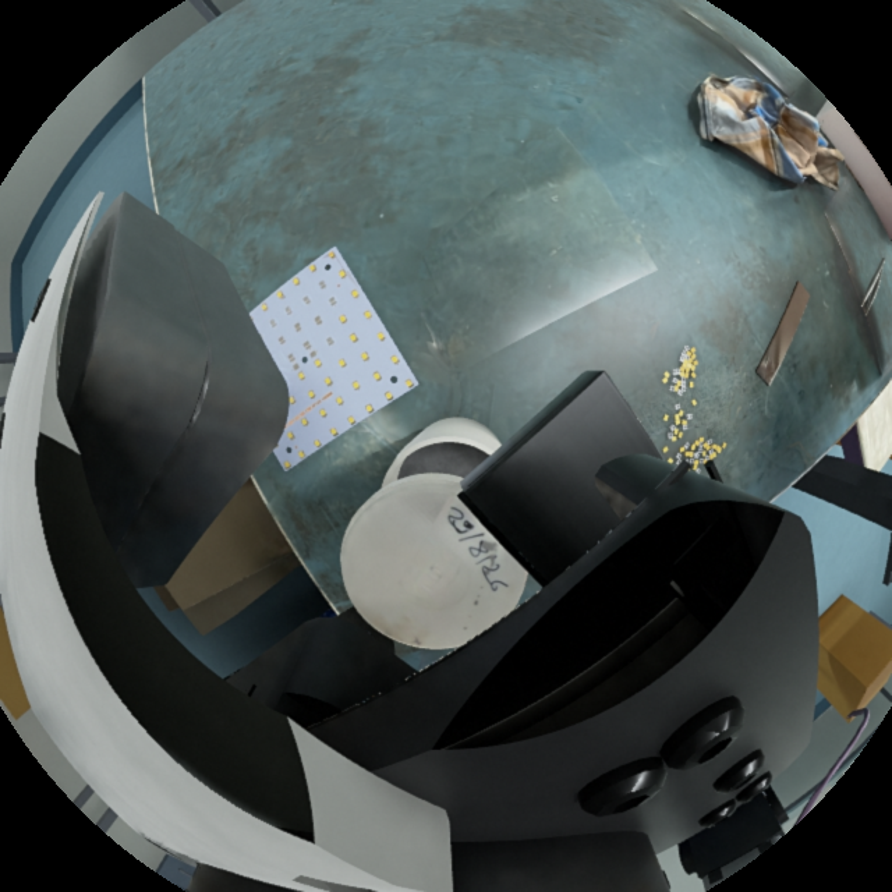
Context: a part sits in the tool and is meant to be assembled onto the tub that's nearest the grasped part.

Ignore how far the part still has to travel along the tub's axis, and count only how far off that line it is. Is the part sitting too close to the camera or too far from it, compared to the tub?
Too far
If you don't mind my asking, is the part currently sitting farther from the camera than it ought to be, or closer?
farther
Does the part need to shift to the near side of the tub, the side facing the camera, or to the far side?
near
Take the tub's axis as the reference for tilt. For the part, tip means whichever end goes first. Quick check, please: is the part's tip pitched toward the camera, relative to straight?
No
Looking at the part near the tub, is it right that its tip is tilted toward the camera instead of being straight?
No
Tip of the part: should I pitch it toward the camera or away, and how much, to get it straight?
Toward, 3°
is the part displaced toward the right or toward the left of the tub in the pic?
toward the left
